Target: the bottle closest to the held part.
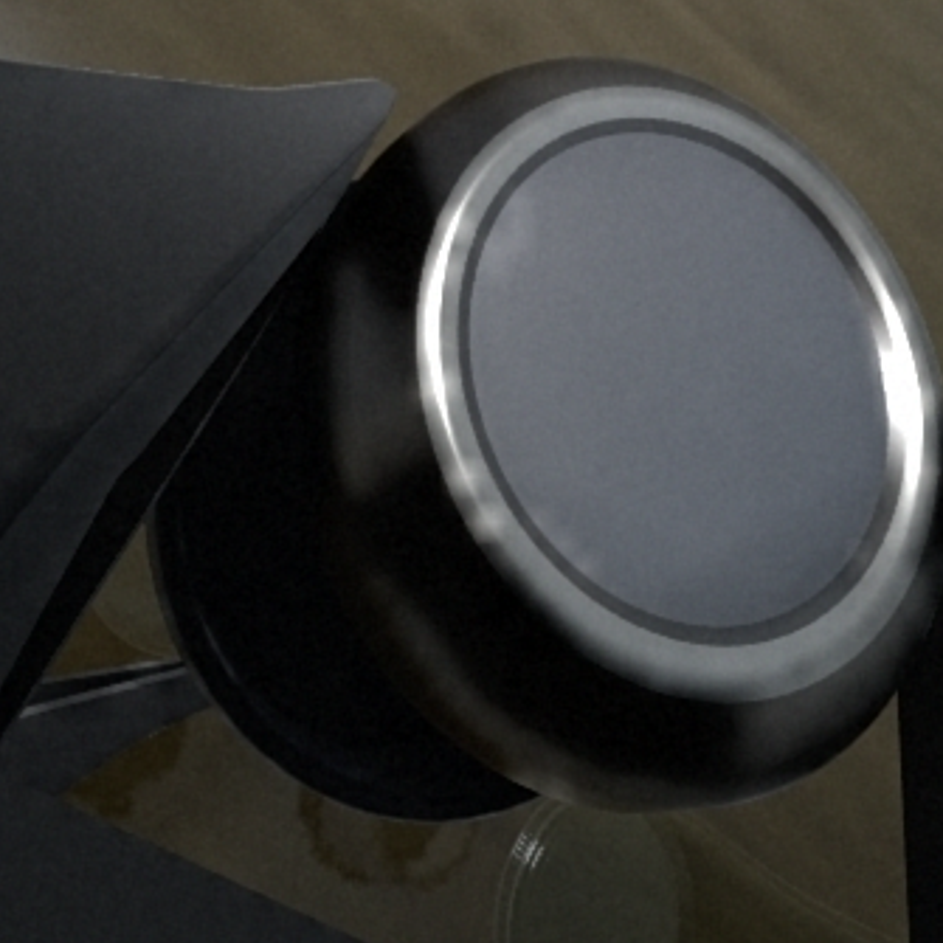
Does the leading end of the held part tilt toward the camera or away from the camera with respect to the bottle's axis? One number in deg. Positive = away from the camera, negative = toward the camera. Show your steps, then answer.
Leading end at (628, 378)
10 mm back along its center line: (680, 353)
If it were straight, that would be at (685, 360)
The difference has a component of 2.1 px toward the camera
At about 9.44 px/mm, that's 2.1 / 9.44 = 0.2 mm
Its tail end leans asin(0.2 / 10) = 1° that way, so its leading end points away from the camera
=> 1

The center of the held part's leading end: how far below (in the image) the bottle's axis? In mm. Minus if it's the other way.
-1.6

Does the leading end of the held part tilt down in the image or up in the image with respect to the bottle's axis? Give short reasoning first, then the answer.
Leading end at (628, 378)
10 mm back along its center line: (680, 353)
If it were straight, that would be at (685, 360)
The difference has a component of 8.5 px up in the image
At about 12.27 px/mm, that's 8.5 / 12.27 = 0.7 mm
Its tail end leans asin(0.7 / 10) = 4° that way, so its leading end points down in the image
=> down

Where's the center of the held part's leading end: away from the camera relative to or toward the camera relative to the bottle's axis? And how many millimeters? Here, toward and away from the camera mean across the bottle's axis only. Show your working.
Leading end at (628, 378), bottle at (469, 445)
Gap along the axis ≈ 13.9 mm
Pushed straight on, it lands at (564, 399)
Its miss has a component of 102.9 px away from the camera
Scale that way ≈ 8.81 px/mm
Offset = 102.9 / 8.81 = 11.7 mm
=> away, 11.7 mm
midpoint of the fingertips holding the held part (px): (656, 291)
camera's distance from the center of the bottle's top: 10.6 cm
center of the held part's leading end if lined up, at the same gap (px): (526, 429)
